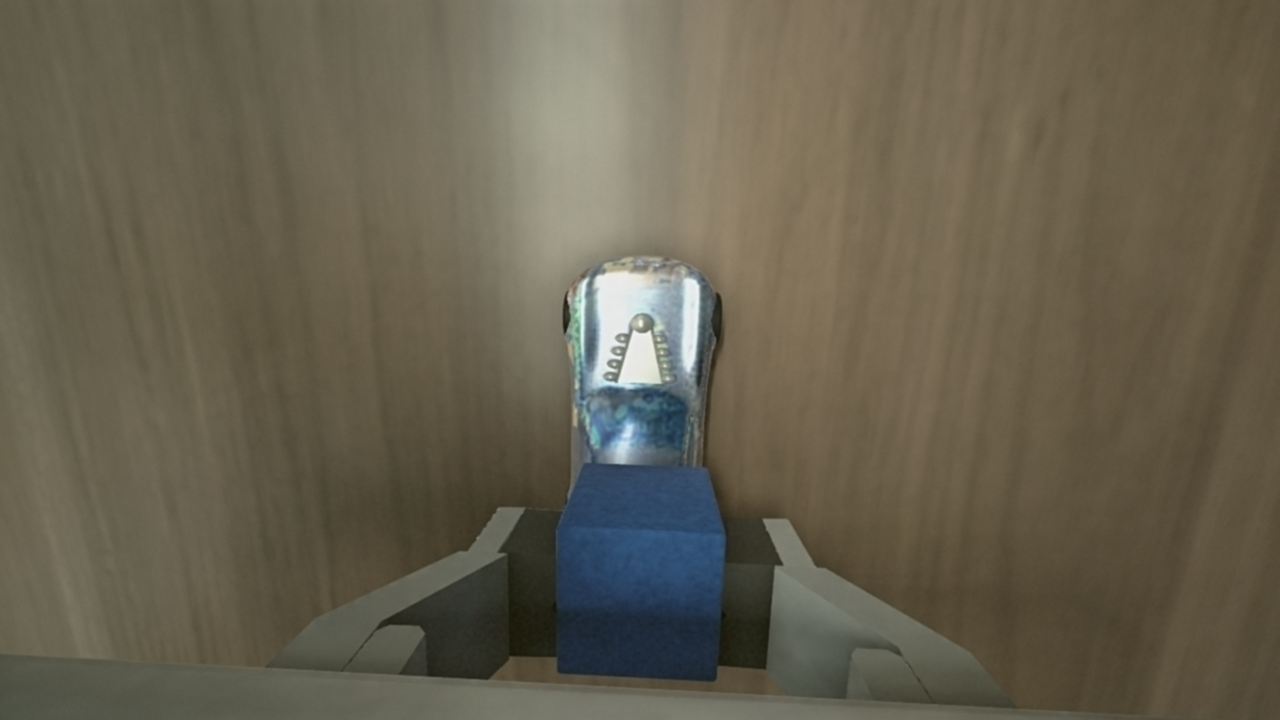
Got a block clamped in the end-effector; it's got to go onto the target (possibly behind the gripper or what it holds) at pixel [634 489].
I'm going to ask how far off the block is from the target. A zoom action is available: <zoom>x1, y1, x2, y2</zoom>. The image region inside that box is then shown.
<zoom>520, 400, 780, 660</zoom>
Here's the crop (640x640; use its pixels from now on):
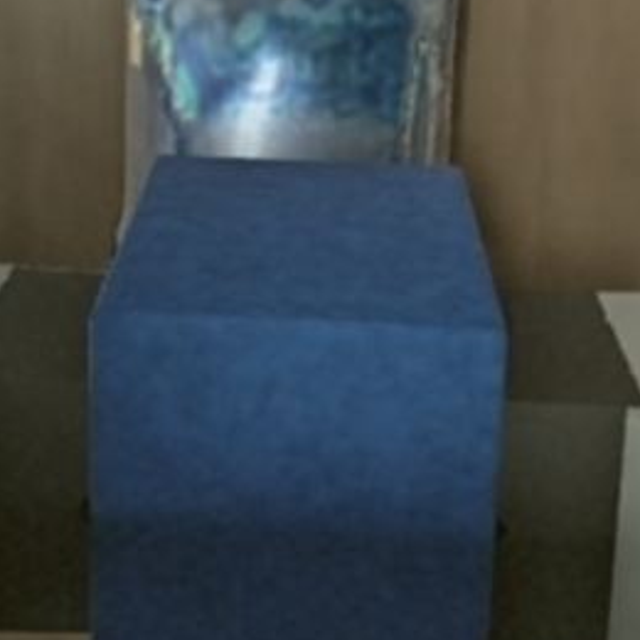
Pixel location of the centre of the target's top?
[281, 220]
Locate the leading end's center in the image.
[302, 300]
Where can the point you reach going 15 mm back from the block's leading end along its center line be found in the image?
[296, 412]
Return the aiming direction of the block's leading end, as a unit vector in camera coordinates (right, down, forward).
[0.03, -0.17, 0.98]
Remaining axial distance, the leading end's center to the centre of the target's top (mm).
1.8 mm
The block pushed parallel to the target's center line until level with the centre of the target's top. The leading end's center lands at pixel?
[303, 288]
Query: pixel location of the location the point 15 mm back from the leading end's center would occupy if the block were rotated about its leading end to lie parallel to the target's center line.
[295, 418]
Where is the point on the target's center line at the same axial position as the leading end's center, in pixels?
[280, 231]
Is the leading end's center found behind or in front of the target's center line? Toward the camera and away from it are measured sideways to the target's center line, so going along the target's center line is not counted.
behind
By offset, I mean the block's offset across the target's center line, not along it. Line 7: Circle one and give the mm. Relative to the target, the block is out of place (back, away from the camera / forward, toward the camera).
Back, away from the camera, 6.0 mm
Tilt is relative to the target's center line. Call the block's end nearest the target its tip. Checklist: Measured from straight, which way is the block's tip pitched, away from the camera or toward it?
The tip is pitched 2° away from the camera.
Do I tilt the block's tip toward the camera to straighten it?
Yes.
